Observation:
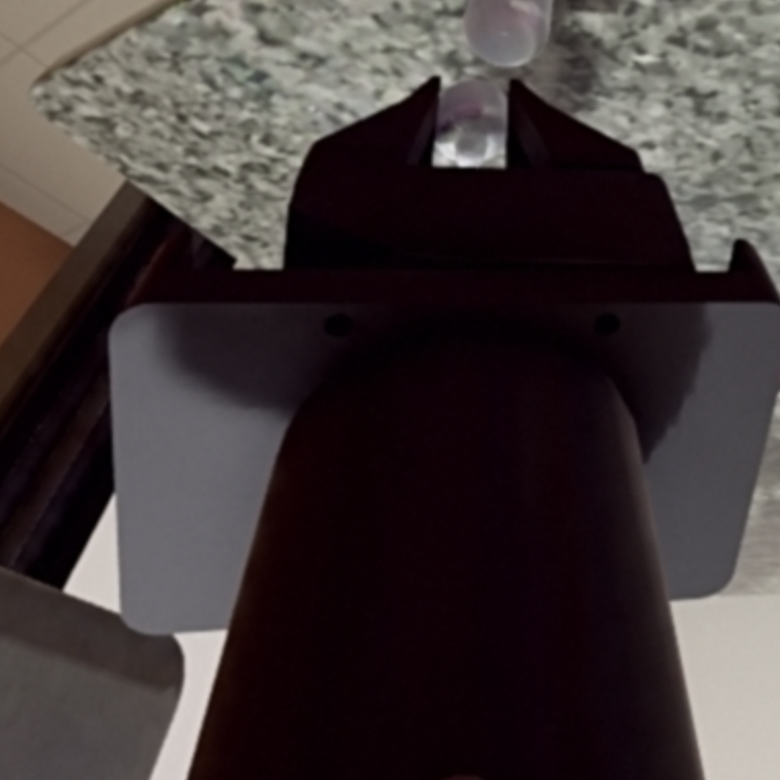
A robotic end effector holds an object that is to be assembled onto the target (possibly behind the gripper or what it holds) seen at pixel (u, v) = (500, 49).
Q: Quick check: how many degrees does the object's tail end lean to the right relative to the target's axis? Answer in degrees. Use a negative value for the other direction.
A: 10
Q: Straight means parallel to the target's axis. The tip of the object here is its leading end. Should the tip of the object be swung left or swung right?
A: It should be swung right.
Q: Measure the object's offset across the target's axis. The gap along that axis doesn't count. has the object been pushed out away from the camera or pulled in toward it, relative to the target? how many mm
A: pushed out away from the camera, 12.5 mm
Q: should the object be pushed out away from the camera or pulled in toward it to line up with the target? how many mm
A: pulled in toward the camera, 12.5 mm
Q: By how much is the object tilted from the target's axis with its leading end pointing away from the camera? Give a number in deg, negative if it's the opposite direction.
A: 8
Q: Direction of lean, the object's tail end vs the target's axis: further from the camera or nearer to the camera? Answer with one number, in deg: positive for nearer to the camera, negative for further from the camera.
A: 8
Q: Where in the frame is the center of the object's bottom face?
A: (472, 105)
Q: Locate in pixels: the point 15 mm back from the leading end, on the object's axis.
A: (470, 143)
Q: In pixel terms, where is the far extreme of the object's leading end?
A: (466, 131)
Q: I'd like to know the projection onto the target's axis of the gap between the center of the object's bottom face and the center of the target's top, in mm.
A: 13.8
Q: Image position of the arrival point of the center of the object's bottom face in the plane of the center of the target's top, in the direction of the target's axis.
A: (481, 71)
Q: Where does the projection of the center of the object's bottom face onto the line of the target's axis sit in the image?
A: (492, 83)
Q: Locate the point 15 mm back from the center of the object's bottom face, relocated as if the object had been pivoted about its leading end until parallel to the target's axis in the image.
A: (461, 146)
